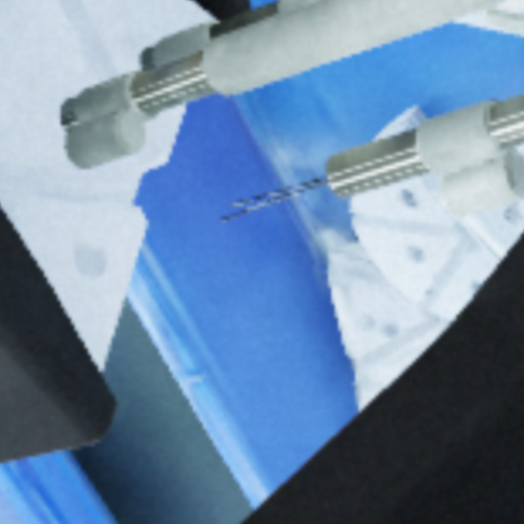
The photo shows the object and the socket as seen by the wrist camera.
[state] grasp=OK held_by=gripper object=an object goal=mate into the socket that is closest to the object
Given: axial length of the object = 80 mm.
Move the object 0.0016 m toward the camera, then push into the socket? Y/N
No. That move goes the wrong way. Tilt the object's rear end 4° toward the camera, pivoting on its leading end. Shift the object 0.0016 m away from the camera. Then guide it straight in.
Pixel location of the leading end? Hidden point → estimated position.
(225, 212)
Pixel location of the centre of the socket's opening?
(87, 257)
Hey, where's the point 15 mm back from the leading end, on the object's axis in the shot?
(386, 162)
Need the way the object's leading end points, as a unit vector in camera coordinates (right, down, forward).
[-0.84, 0.26, 0.47]
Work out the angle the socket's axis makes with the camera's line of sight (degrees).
46
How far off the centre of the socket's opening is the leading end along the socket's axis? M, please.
0.0163 m
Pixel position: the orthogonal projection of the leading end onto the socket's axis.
(239, 213)
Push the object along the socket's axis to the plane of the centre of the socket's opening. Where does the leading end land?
(73, 257)
